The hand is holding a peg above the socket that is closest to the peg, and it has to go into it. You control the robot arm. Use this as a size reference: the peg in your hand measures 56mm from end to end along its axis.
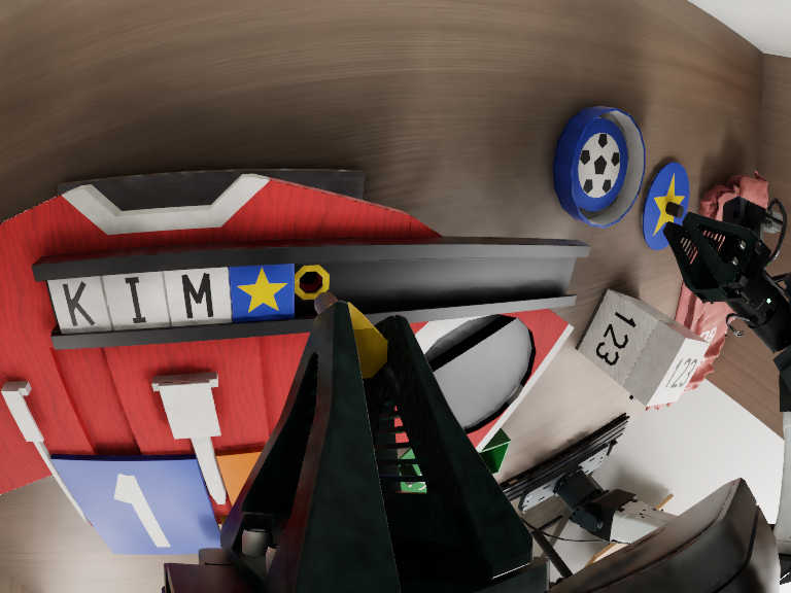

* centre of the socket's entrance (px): [311, 282]
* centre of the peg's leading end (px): [323, 300]
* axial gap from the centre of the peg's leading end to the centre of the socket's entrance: 0.0276 m
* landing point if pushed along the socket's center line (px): [312, 275]
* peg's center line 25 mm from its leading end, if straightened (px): [338, 331]
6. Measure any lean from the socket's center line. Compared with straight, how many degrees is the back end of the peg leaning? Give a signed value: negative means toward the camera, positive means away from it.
-10°
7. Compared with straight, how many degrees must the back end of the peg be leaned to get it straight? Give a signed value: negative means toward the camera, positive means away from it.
+10°
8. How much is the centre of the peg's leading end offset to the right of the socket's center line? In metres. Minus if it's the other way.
0.0020
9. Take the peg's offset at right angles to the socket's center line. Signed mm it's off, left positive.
-2.0 mm
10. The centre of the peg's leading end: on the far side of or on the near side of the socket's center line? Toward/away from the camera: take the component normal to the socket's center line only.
near side
